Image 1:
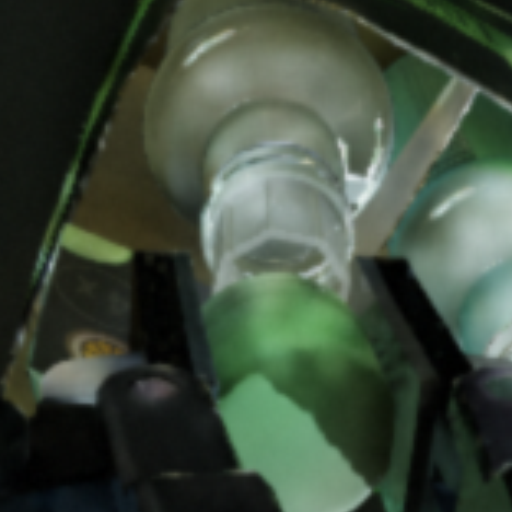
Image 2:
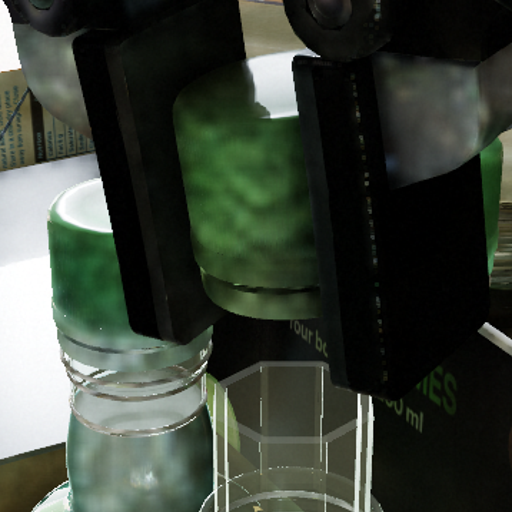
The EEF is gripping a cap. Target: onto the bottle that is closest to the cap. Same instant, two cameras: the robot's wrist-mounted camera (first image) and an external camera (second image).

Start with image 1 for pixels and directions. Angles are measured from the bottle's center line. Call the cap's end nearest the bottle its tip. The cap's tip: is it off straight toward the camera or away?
Away, by 3°.
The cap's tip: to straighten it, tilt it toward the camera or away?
Toward, by 3°.
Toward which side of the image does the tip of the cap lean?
Left
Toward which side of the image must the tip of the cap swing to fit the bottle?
Right
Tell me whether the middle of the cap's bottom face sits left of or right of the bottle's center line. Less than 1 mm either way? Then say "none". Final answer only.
left
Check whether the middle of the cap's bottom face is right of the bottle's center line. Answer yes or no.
no
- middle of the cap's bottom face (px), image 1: (271, 358)
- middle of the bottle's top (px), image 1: (281, 292)
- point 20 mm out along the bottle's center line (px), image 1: (285, 363)
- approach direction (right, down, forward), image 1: [0.17, -0.43, 0.89]
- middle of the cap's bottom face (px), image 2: (309, 270)
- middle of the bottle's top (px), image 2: (292, 400)
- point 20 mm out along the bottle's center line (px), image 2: (294, 253)
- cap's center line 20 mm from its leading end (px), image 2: (287, 106)
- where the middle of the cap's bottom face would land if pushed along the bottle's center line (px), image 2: (307, 402)
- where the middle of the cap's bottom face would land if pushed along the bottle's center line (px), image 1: (268, 295)
